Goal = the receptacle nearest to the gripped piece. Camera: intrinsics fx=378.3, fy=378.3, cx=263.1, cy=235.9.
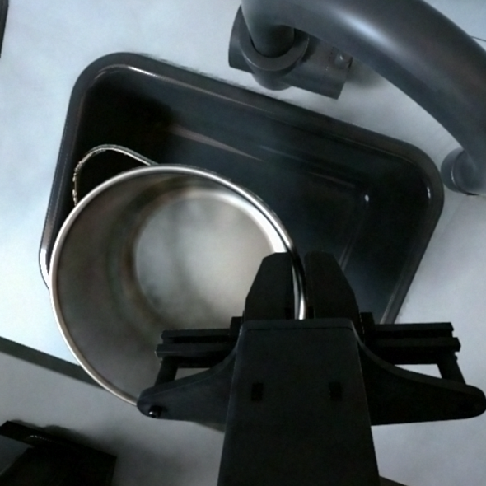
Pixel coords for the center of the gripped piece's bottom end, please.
[203, 267]

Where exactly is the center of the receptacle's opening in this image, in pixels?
[226, 236]

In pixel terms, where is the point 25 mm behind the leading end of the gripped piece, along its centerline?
[191, 281]

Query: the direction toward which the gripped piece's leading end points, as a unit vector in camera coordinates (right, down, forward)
[0.11, -0.19, 0.97]

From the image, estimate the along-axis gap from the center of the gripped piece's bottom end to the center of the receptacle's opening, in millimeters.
26

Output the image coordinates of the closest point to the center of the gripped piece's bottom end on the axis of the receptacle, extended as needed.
[217, 245]

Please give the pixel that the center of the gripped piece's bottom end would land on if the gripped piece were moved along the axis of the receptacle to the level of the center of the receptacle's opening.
[214, 257]

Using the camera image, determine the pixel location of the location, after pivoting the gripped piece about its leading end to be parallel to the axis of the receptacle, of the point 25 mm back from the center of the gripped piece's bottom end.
[191, 280]

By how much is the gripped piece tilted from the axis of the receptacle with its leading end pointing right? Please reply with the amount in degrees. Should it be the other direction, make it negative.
0

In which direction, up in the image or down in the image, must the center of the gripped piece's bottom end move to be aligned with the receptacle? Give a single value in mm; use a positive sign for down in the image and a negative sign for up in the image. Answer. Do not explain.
-14

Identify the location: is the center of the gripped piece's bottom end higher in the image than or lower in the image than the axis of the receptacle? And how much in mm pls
14 mm lower
